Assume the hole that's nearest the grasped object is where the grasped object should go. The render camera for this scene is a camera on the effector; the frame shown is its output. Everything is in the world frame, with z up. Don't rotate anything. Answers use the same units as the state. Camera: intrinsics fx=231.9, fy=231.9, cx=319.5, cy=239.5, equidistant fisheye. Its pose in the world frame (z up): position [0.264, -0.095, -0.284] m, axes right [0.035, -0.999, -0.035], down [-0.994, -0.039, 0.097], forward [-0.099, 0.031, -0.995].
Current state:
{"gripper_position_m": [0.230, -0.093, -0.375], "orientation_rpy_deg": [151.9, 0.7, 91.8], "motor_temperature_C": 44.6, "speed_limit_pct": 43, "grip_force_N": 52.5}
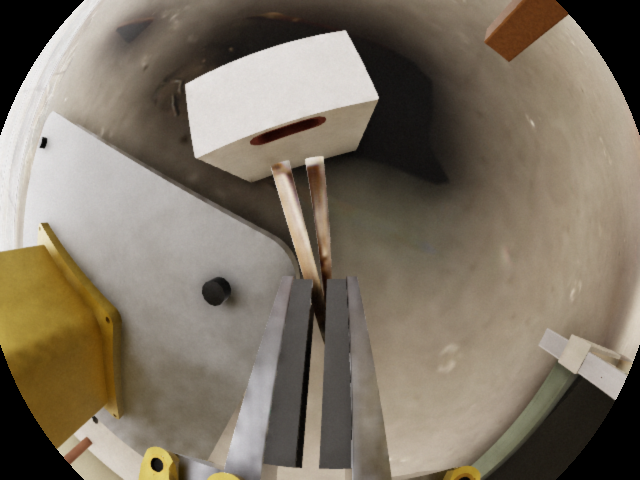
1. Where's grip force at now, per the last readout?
52.5 N
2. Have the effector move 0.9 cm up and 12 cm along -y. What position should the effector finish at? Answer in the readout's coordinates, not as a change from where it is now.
[0.230, -0.213, -0.366]
